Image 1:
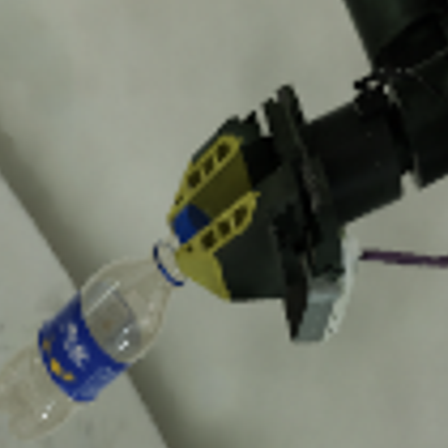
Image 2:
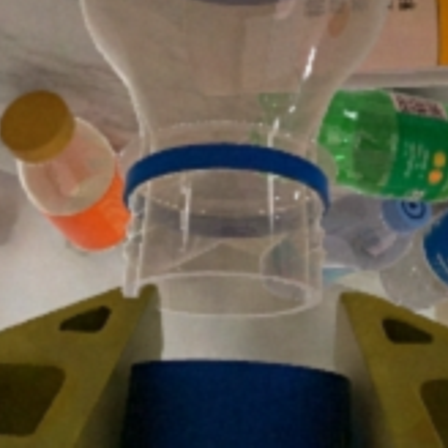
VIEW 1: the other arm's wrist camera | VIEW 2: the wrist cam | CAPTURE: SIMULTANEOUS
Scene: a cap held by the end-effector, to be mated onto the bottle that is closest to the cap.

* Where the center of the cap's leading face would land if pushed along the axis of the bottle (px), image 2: (238, 308)
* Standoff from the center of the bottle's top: 8 mm
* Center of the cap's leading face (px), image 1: (188, 238)
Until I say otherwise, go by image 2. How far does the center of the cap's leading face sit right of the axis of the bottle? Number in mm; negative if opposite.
2
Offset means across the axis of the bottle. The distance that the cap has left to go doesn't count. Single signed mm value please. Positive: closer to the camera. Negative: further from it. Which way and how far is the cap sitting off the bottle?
-5
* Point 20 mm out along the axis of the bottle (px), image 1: (206, 224)
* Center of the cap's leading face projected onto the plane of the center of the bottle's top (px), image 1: (179, 247)
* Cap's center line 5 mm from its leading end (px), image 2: (233, 425)
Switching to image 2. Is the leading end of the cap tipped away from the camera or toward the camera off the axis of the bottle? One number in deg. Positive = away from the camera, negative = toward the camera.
0
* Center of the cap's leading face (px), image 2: (235, 377)
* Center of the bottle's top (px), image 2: (223, 299)
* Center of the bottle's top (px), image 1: (185, 248)
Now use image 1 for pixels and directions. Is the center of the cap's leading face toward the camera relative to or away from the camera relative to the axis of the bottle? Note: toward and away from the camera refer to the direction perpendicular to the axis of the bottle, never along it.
Toward
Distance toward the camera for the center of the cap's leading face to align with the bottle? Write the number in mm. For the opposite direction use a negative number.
-5
